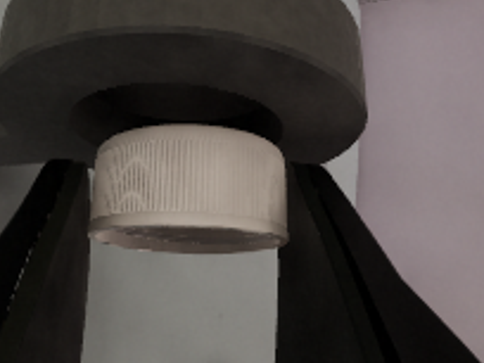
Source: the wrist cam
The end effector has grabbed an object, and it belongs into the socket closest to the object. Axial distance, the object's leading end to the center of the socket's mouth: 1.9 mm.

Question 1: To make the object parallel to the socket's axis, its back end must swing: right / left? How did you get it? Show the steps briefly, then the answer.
Leading end at (190, 153)
10 mm back along its center line: (188, 216)
If it were straight, that would be at (186, 215)
The difference has a component of 1.9 px right
At about 6.58 px/mm, that's 1.9 / 6.58 = 0.3 mm
Its back end leans asin(0.3 / 10) = 2° that way, so its leading end points left
Final answer: left
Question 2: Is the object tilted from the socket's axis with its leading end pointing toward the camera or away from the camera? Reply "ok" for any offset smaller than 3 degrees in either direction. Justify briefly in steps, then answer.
Leading end at (190, 153)
10 mm back along its center line: (188, 216)
If it were straight, that would be at (186, 215)
The difference has a component of 0.4 px away from the camera
At about 1.44 px/mm, that's 0.4 / 1.44 = 0.3 mm
Its back end leans asin(0.3 / 10) = 2° that way, so its leading end points toward the camera
Final answer: ok
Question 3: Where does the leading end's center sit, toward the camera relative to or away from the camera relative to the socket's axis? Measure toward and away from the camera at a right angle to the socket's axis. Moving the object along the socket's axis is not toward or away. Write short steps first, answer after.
Leading end at (190, 153), socket at (175, 130)
Gap along the axis ≈ 1.9 mm
Pushed straight in, it lands at (191, 142)
Its miss has a component of 10.3 px away from the camera
Scale that way ≈ 2.31 px/mm
Offset = 10.3 / 2.31 = 4.5 mm
Final answer: away
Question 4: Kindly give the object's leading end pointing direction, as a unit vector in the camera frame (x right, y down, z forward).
[0.06, -0.96, 0.28]
